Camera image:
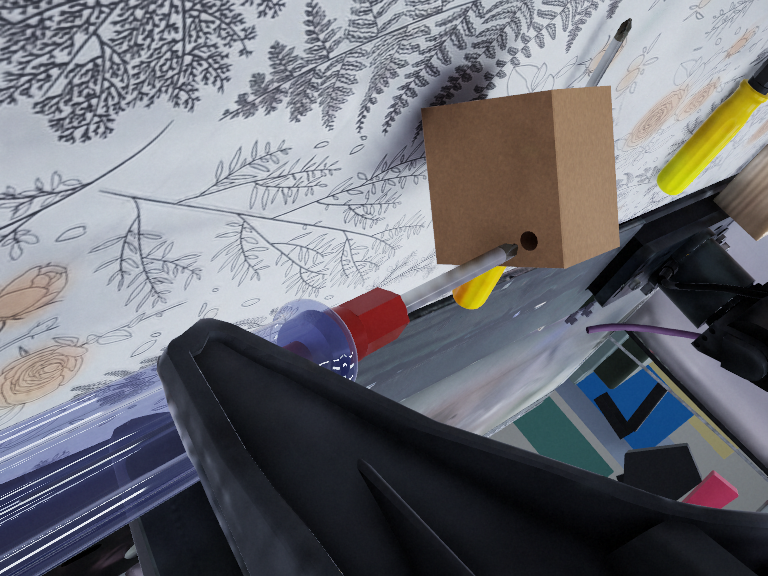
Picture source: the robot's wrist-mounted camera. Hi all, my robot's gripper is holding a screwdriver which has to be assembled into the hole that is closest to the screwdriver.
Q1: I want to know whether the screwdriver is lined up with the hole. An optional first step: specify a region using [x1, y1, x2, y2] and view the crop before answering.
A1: [470, 170, 620, 320]
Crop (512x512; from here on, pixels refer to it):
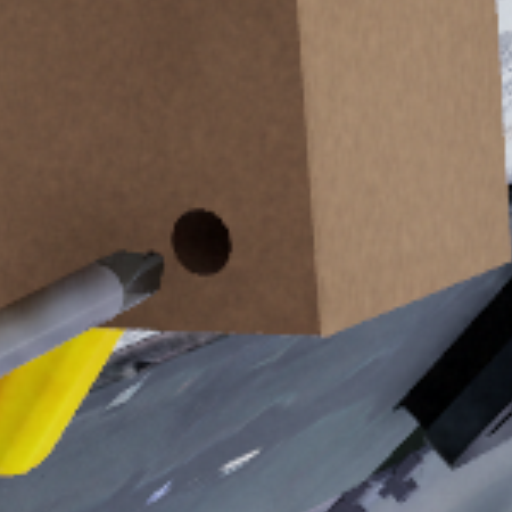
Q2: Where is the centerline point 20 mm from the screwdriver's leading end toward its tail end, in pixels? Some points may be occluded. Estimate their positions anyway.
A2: (30, 326)
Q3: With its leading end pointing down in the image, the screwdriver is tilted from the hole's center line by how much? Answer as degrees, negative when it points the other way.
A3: -5
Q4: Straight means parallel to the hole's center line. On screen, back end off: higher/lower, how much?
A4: Lower, 5°
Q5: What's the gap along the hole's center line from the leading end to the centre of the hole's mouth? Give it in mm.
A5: 9.5 mm
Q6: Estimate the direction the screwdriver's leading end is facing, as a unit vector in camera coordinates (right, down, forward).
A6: [0.61, -0.29, 0.74]
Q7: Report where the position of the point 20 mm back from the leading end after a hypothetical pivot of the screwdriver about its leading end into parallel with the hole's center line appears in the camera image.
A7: (14, 309)
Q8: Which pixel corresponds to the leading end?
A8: (158, 260)
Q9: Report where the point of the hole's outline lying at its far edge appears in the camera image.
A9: (173, 251)
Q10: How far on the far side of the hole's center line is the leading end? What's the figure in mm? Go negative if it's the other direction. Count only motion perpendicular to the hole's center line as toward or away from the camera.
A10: -1.9
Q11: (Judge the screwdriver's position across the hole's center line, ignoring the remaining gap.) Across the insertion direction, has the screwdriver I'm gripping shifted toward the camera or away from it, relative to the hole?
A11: It has shifted toward the camera.
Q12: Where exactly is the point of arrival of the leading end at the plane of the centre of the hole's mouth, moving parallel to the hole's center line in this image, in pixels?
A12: (220, 239)
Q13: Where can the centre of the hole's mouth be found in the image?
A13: (201, 242)
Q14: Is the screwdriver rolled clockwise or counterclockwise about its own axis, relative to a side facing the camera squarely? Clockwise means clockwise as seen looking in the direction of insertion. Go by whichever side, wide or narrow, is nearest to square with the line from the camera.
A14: Clockwise
